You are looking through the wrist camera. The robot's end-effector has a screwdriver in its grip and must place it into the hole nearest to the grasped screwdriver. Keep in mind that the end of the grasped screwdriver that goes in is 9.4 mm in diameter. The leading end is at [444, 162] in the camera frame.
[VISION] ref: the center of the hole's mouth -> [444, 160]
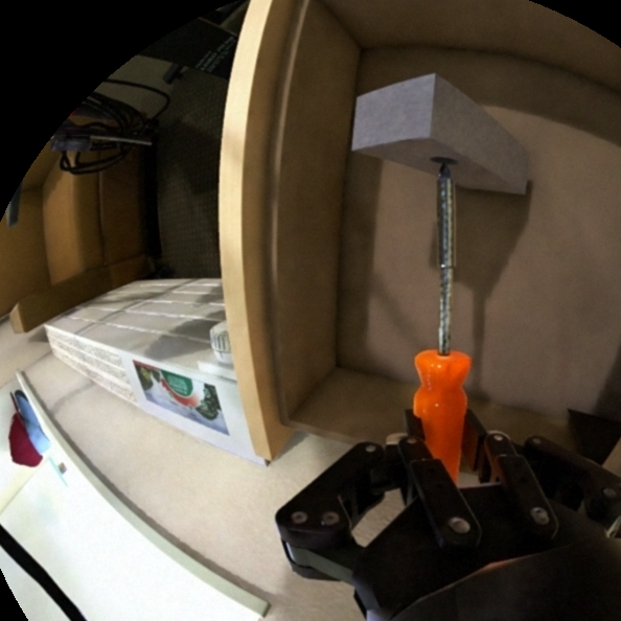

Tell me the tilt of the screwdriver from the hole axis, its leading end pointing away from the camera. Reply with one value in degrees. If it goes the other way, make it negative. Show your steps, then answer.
If it were straight, the screwdriver would be seen about 76° from end-on
It's seen about 66° from end-on
Its back end leans 76 - 66 = 10° closer to the camera, so its leading end points farther from the camera
Answer: 10

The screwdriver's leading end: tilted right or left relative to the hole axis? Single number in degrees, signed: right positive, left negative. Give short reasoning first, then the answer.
Leading end at [444, 162]
50 mm back along its center line: [446, 252]
If it were straight, that would be at [434, 251]
The difference has a component of 11.5 px right
At about 1.95 px/mm, that's 11.5 / 1.95 = 5.9 mm
Its back end leans asin(5.9 / 50) = 7° that way, so its leading end points left
Answer: -7

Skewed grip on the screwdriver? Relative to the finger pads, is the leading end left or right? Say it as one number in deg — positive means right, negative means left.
0

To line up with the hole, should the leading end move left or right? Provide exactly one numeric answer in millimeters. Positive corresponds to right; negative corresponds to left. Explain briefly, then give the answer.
Leading end at [444, 162], hole at [444, 160]
Gap along the axis ≈ 0.3 mm
Pushed straight in, it lands at [444, 162]
Its miss has a component of 0.5 px right
Scale that way ≈ 1.99 px/mm
Offset = 0.5 / 1.99 = 0.3 mm
Answer: -0.3

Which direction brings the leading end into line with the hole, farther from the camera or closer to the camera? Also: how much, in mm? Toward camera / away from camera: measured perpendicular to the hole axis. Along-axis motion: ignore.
Can't tell exactly from this view: somewhere between 10.0 mm closer and 0.0 mm. A closer look or another angle would help.
